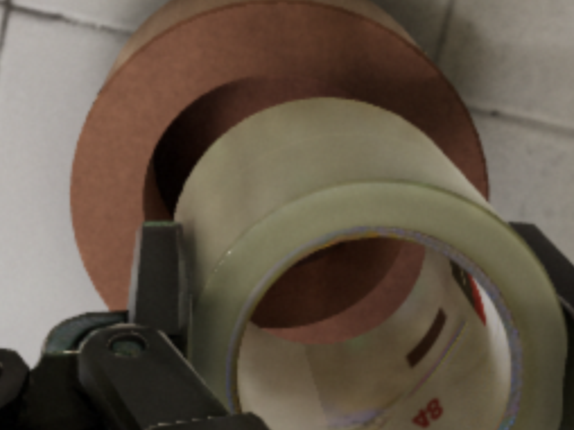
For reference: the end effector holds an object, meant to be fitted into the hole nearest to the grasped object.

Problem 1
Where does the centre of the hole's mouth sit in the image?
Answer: (275, 204)
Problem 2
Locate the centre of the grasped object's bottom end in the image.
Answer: (320, 244)
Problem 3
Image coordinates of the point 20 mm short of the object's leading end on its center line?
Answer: (339, 289)
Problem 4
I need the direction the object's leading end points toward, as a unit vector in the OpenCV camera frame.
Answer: [0.02, -0.14, 0.99]
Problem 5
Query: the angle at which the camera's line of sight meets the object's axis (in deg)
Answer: 23
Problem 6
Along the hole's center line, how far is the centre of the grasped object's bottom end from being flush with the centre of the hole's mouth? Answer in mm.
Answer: 24.2 mm
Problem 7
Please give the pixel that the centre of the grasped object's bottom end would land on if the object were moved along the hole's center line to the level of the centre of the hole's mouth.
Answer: (310, 197)
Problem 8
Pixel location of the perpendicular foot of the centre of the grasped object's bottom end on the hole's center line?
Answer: (282, 253)
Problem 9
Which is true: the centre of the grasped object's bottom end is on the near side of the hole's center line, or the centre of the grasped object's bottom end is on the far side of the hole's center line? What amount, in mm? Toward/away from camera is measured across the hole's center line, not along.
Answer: 0.6 mm to the near side
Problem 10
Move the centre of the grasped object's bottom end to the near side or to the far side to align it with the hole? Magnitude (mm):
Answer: 0.6 mm to the far side
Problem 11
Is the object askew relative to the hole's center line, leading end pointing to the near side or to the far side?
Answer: far side
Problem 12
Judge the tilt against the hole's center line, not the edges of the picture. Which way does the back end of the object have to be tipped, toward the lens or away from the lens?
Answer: Away from the lens
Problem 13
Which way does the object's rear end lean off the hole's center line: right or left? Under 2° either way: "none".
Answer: right
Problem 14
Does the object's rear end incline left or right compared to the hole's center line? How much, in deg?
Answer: 4° right
